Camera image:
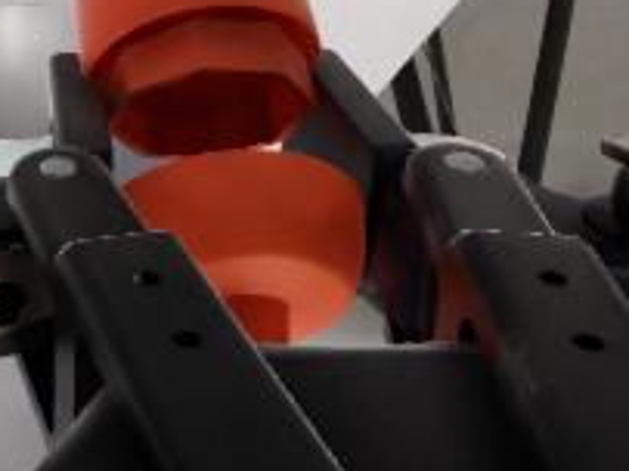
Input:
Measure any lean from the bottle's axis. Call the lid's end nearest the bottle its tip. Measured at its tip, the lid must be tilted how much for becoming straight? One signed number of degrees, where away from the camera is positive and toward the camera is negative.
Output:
-7°
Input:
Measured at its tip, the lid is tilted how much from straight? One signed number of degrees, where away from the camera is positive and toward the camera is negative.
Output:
+7°
